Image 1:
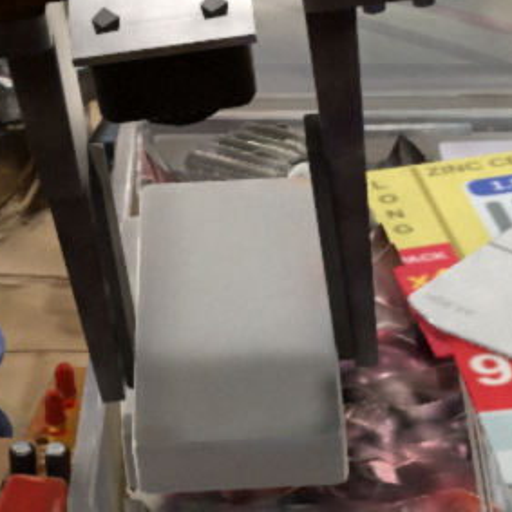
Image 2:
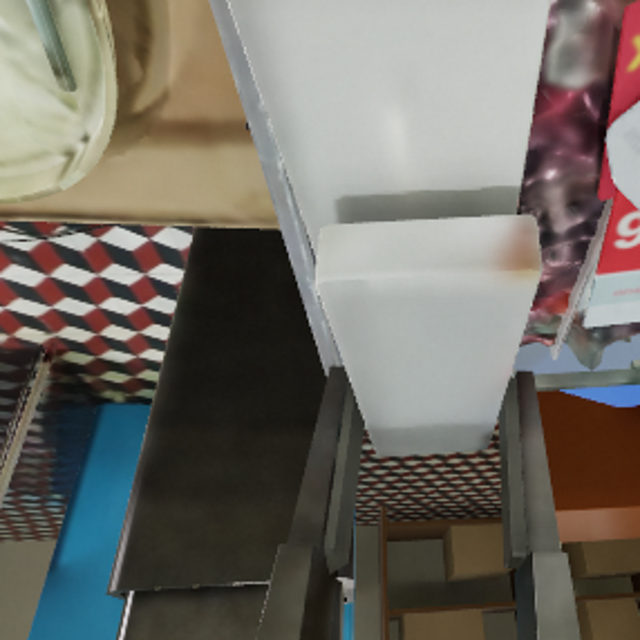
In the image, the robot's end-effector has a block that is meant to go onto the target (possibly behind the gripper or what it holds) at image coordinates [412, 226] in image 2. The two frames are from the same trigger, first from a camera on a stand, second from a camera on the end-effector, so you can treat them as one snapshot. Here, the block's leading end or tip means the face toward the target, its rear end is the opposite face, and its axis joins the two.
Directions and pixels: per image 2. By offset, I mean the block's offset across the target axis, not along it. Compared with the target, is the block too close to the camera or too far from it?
Too far
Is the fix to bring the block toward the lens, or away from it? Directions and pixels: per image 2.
Toward the lens, 30.1 mm.
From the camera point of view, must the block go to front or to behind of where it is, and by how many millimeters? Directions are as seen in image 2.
To front, 30.1 mm
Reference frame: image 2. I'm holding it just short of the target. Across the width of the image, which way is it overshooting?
To the right.
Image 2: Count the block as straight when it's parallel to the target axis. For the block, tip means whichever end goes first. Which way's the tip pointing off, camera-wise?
Toward the camera.
